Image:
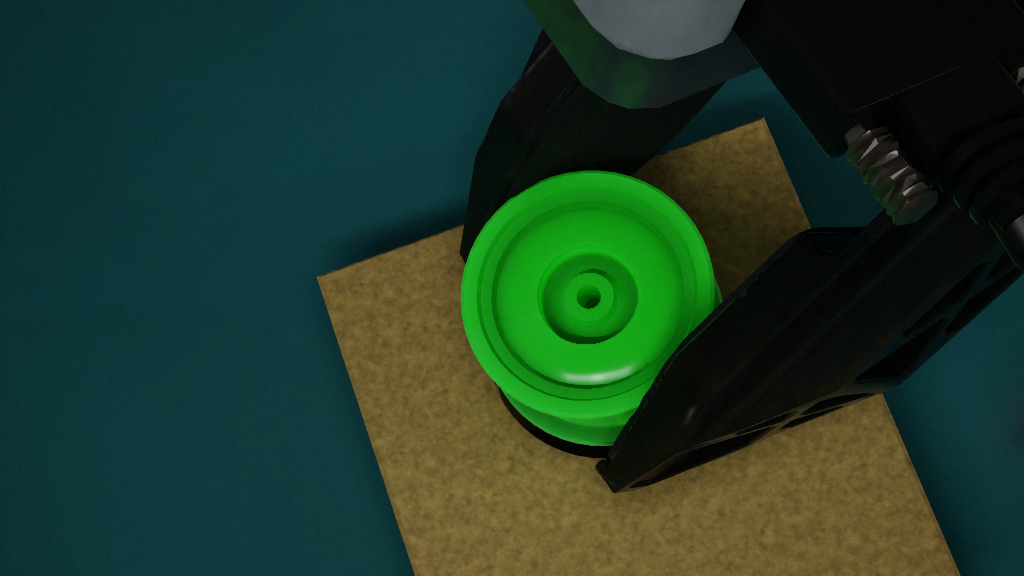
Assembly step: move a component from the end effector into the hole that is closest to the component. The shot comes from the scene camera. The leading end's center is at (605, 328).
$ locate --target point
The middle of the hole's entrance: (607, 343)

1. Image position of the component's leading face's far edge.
(580, 215)

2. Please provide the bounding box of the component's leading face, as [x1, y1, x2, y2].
[487, 212, 725, 446]

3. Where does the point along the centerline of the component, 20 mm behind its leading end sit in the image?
(586, 292)

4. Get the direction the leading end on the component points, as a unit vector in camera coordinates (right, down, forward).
[0.16, 0.25, 0.95]

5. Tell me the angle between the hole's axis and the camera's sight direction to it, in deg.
21°

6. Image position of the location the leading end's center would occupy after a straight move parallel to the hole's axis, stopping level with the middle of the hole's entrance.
(608, 346)

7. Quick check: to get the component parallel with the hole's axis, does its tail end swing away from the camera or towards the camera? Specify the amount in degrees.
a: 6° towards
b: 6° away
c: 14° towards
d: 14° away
b

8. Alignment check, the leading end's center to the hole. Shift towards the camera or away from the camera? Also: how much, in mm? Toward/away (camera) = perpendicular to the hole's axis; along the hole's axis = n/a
Away, 0.5 mm

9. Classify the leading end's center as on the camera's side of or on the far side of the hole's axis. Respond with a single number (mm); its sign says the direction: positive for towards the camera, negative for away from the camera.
0.5
